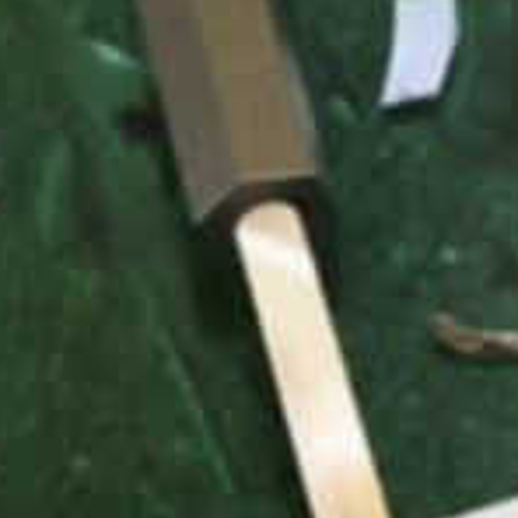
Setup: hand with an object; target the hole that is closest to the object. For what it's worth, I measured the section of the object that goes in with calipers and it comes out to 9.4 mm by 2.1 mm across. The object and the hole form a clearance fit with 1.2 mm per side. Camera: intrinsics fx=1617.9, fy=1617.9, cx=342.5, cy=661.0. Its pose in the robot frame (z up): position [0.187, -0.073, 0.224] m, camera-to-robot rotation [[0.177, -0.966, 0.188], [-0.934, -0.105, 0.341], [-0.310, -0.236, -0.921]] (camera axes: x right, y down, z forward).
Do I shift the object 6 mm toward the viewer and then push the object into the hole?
Not yet. That move goes the wrong way. Roll the object 8° anticlockwise, as seen from its tail end. Shift the object 6 mm away from the viewer. Then push it straight in.
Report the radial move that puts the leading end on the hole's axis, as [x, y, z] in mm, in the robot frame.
[-0.4, 0.8, -5.6]
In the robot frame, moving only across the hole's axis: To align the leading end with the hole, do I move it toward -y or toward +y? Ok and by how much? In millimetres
1 mm +y
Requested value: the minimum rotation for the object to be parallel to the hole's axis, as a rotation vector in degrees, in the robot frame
[0, -1, 0]
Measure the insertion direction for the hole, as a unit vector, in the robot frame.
[0.90, 0.43, 0.00]
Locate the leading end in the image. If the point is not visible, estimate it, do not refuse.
(263, 209)
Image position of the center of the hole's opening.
(268, 218)
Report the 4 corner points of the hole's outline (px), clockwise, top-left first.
(225, 226), (300, 194), (310, 210), (237, 241)
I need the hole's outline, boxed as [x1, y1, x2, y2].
[225, 194, 310, 241]
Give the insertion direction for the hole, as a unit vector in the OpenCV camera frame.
[-0.24, -0.92, 0.32]
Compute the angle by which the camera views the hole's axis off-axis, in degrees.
56
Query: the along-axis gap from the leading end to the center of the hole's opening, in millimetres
2
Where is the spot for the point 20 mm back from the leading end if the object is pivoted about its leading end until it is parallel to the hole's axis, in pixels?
(297, 332)
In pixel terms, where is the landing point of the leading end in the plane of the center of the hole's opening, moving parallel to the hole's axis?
(259, 196)
